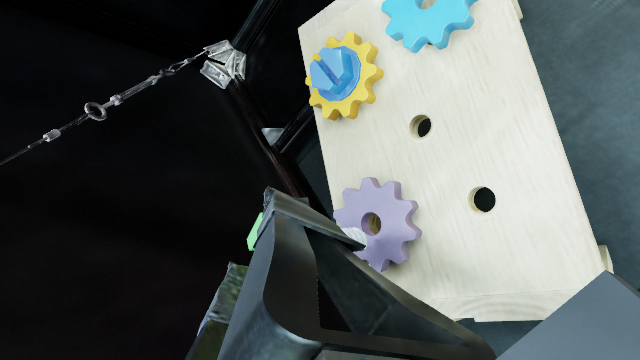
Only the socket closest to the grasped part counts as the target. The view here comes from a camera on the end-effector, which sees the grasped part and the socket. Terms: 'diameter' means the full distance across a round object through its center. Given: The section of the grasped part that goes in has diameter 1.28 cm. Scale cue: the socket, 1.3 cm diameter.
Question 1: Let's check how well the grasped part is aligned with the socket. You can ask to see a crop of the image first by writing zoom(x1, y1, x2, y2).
zoom(320, 190, 420, 290)
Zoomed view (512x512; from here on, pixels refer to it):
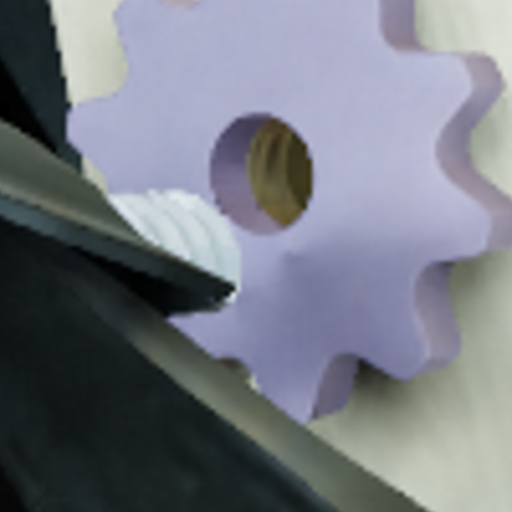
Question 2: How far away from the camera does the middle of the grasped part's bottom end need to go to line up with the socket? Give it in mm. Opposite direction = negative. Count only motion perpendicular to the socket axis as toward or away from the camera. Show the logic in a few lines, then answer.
Leading end at (204, 257), socket at (259, 174)
Gap along the axis ≈ 20.9 mm
Pushed straight in, it lands at (308, 238)
Its miss has a component of 36.9 px nearer to the camera
Scale that way ≈ 7.95 px/mm
Offset = 36.9 / 7.95 = 4.6 mm
Final answer: +4.6
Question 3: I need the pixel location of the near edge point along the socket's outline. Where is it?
(312, 165)
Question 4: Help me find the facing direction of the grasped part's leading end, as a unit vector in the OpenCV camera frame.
[0.68, 0.08, 0.73]
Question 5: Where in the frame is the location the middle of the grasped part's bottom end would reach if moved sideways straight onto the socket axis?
(154, 186)
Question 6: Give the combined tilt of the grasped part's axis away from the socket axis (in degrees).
5
